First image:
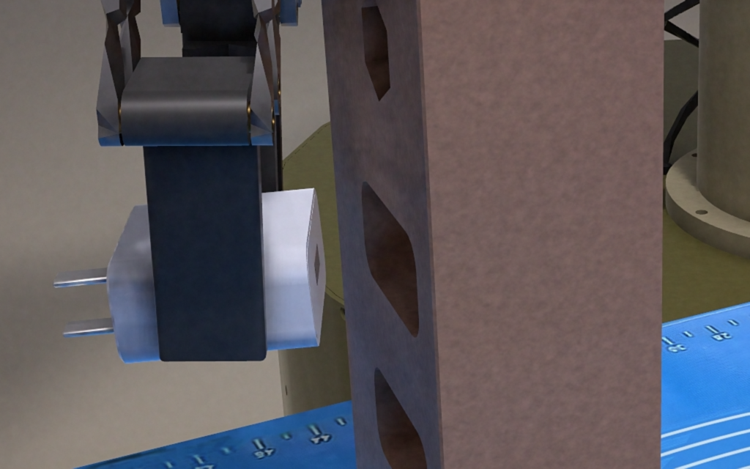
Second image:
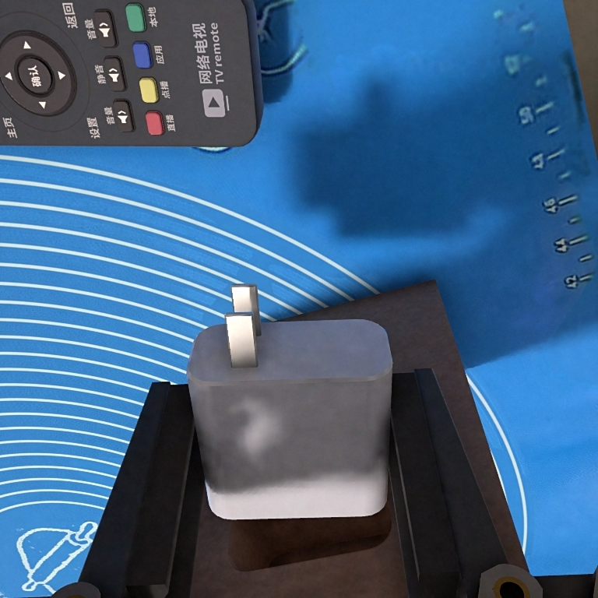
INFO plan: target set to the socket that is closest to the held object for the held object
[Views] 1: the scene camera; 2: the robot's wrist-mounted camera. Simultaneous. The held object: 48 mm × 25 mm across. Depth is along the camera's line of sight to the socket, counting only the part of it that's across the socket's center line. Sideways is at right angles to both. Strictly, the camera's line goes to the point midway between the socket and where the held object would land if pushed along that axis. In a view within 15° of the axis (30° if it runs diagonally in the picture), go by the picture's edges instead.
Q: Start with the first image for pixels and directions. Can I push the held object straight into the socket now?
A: No. Swing the held object's back end 4 deg toward the bottom of the picture and 15 deg toward the viewer, pivoting on its leading end. Shift the held object 0.9 mm toward the bottom of the picture and 2.4 mm toward the viewer. Then push it straight in.

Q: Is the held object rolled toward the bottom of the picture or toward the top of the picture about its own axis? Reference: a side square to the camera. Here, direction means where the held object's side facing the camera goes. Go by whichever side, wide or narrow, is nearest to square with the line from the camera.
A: Down

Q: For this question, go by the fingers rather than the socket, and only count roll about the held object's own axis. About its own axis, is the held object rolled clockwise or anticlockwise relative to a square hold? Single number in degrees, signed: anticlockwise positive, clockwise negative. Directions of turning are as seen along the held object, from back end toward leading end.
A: -1
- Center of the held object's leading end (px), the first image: [317, 264]
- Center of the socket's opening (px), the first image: [388, 256]
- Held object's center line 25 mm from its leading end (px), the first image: [212, 273]
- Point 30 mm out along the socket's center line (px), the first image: [264, 276]
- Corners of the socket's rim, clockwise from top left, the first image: [359, 172], [414, 243], [420, 347], [366, 268]
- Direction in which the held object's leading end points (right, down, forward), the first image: [0.99, -0.09, -0.05]
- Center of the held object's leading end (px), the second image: [298, 481]
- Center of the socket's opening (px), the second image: [307, 520]
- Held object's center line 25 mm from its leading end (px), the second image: [293, 412]
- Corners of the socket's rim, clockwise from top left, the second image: [234, 500], [384, 469], [394, 544], [225, 575]
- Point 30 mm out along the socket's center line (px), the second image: [273, 452]
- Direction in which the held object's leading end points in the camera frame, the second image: [0.05, 0.86, 0.52]
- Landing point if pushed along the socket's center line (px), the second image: [316, 518]
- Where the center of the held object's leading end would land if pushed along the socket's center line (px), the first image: [386, 253]
